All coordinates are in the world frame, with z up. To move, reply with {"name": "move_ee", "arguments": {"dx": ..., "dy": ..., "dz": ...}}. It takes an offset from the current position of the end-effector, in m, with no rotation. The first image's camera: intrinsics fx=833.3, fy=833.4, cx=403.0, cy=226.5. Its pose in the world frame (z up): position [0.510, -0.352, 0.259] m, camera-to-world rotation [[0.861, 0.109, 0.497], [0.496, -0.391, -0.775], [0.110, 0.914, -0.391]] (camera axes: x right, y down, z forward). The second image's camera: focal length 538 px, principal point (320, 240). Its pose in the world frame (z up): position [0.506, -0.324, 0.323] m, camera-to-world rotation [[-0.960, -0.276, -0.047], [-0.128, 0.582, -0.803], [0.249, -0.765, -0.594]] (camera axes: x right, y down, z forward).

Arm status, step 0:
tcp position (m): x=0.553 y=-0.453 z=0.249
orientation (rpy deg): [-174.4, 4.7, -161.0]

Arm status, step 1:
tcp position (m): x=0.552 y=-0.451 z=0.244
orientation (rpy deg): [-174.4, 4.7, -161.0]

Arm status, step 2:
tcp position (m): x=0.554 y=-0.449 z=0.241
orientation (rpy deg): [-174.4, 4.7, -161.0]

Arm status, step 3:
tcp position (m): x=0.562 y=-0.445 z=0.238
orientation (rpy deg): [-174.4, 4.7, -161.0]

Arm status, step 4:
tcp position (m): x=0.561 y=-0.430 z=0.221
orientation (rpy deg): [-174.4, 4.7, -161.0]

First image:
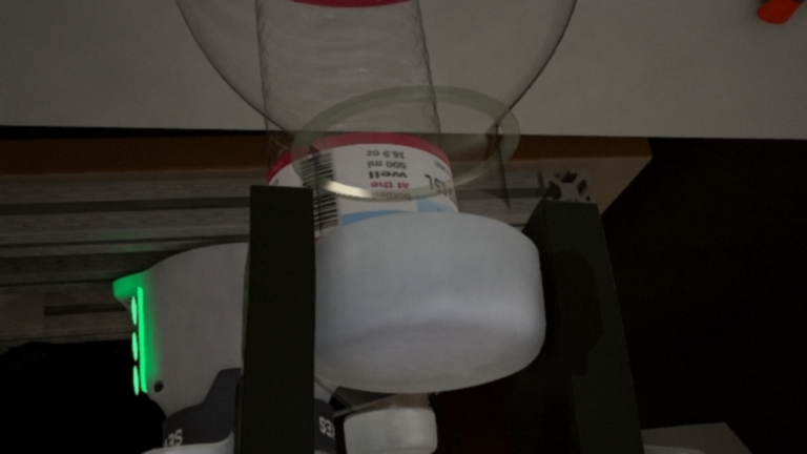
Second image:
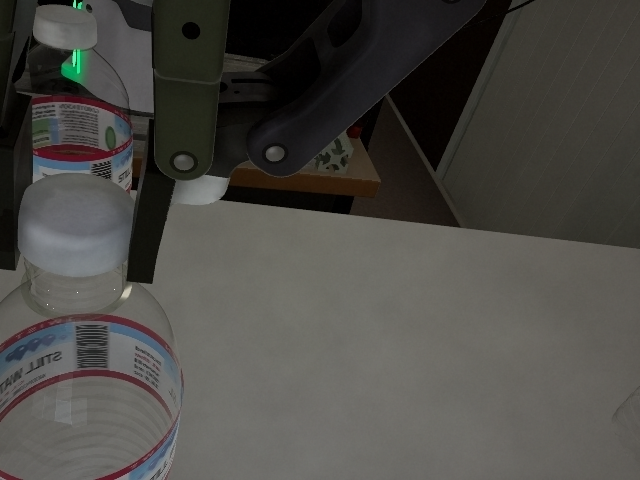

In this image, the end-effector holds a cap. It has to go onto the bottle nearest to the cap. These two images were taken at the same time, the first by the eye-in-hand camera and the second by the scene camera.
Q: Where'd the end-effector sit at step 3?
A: x=0.562 y=-0.445 z=0.238
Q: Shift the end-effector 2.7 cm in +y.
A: {"name": "move_ee", "arguments": {"dx": 0.000, "dy": 0.027, "dz": 0.000}}
